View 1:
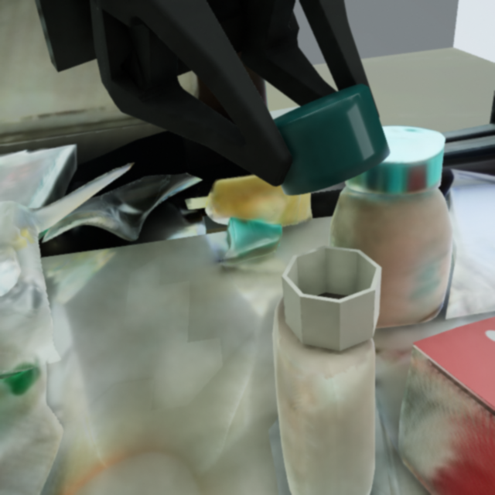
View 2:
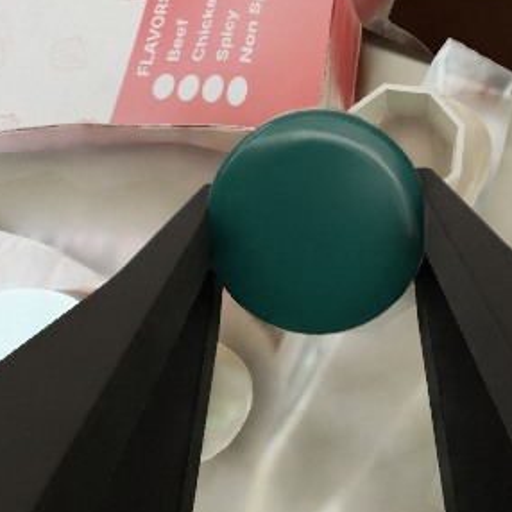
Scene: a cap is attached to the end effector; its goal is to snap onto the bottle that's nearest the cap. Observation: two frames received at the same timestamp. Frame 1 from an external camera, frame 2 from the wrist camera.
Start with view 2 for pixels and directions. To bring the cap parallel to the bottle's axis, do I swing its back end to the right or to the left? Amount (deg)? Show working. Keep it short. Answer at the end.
Lower end at (317, 199)
20 mm back along its center line: (317, 221)
If it were straight, that would be at (300, 174)
The difference has a component of 16.0 px to the right
At about 6.16 px/mm, that's 16.0 / 6.16 = 2.6 mm
Its back end leans asin(2.6 / 20) = 7° that way, so its lower end points to the left
Answer: 7° left
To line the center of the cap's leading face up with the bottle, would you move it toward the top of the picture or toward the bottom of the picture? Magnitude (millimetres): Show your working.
Lower end at (317, 199), bottle at (401, 141)
Gap along the axis ≈ 22.3 mm
Pushed straight on, it lands at (330, 219)
Its miss has a component of 75.6 px toward the bottom of the picture
Scale that way ≈ 4.36 px/mm
Offset = 75.6 / 4.36 = 17.3 mm
Answer: 17.3 mm up
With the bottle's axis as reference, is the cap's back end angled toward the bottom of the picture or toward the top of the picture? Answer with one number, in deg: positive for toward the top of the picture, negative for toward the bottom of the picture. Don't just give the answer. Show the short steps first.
Lower end at (317, 199)
20 mm back along its center line: (317, 221)
If it were straight, that would be at (300, 174)
The difference has a component of 45.2 px toward the bottom of the picture
At about 6.23 px/mm, that's 45.2 / 6.23 = 7.3 mm
Its back end leans asin(7.3 / 20) = 21° that way, so its lower end points toward the top of the picture
Answer: -21
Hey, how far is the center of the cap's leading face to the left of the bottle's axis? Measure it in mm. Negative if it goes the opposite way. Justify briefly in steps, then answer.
Lower end at (317, 199), bottle at (401, 141)
Gap along the axis ≈ 22.3 mm
Pushed straight on, it lands at (330, 219)
Its miss has a component of 72.5 px to the left
Scale that way ≈ 4.4 px/mm
Offset = 72.5 / 4.4 = 16.5 mm
Answer: 16.5
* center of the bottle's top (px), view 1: (331, 271)
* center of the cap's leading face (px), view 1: (335, 171)
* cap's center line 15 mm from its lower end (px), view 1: (318, 127)
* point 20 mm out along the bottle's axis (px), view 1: (331, 213)
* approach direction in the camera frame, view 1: [0.09, 0.84, 0.53]
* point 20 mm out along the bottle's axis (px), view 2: (400, 113)
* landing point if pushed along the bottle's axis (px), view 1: (335, 231)
